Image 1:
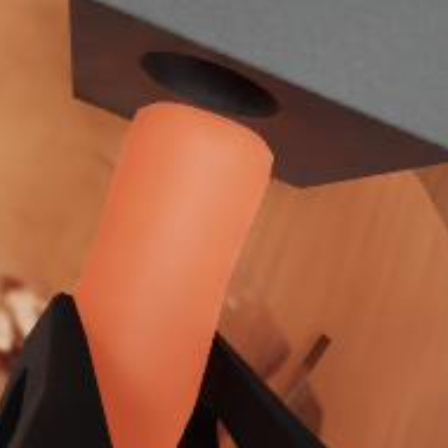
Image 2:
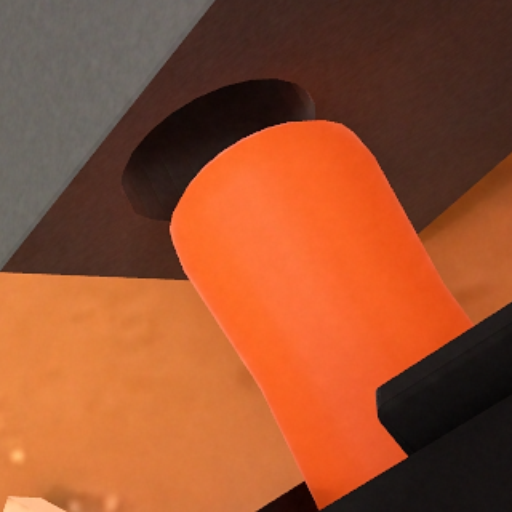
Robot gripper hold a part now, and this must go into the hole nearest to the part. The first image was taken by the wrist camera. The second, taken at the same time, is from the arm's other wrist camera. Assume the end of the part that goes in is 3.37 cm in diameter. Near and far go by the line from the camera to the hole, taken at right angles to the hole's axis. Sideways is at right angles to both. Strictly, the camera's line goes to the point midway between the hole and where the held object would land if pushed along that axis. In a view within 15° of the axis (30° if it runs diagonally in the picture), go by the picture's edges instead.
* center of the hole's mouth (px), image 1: (208, 86)
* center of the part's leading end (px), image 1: (207, 127)
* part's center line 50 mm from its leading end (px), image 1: (130, 352)
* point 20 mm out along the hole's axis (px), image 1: (178, 167)
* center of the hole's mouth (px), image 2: (219, 154)
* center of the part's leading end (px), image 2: (259, 183)
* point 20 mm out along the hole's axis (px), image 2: (272, 251)
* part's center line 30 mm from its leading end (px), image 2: (352, 339)
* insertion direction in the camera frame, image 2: [-0.37, -0.78, 0.50]
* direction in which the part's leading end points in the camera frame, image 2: [-0.38, -0.77, 0.52]
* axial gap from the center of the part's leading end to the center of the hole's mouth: 8.7 mm
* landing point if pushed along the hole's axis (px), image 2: (236, 142)
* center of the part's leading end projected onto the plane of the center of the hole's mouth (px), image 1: (220, 93)
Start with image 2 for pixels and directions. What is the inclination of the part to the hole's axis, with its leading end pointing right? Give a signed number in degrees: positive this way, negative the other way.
-1.2
